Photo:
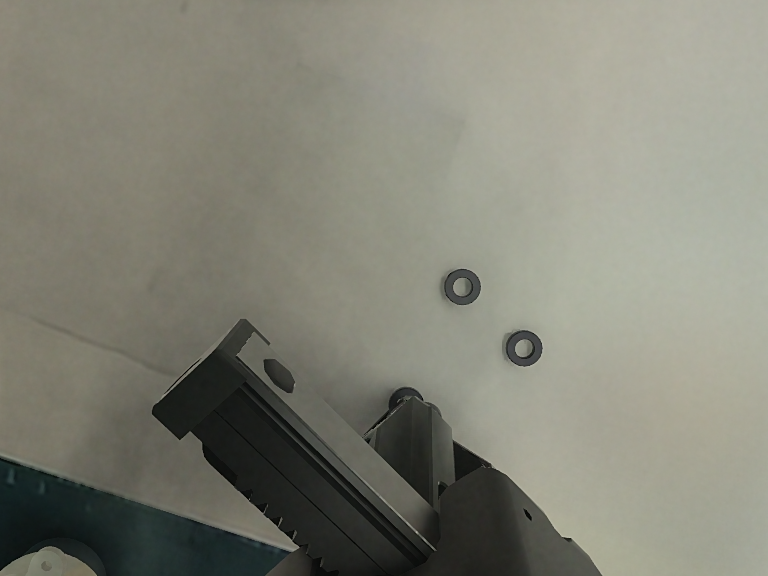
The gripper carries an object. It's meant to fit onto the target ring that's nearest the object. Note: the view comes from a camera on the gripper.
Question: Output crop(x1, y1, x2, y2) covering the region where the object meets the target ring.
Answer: crop(370, 360, 490, 480)
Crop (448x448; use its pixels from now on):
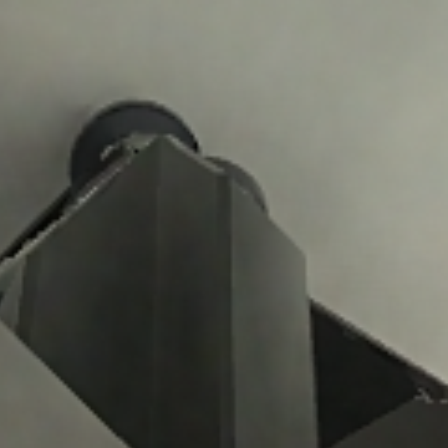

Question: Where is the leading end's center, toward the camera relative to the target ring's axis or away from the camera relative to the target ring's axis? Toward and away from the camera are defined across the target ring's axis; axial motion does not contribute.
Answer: Away

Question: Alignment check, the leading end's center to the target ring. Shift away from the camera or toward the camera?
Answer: Toward

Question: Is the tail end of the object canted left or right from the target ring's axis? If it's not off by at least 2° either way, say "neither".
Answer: Left

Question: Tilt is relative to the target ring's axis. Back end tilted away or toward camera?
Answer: away

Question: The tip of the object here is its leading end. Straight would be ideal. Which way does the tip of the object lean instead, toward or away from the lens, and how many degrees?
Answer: Toward the lens, 12°

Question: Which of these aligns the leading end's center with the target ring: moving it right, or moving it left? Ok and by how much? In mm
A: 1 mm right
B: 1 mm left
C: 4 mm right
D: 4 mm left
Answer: D

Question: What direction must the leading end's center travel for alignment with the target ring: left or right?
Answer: Left

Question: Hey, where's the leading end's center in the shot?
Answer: (201, 214)

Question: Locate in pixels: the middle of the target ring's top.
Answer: (136, 171)

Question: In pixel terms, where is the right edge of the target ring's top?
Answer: (202, 156)

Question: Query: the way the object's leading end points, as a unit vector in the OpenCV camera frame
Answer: [0.07, -0.30, 0.95]

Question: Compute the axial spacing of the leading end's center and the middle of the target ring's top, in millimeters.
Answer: 1 mm

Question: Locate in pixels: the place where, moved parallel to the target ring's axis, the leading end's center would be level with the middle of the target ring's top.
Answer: (200, 209)
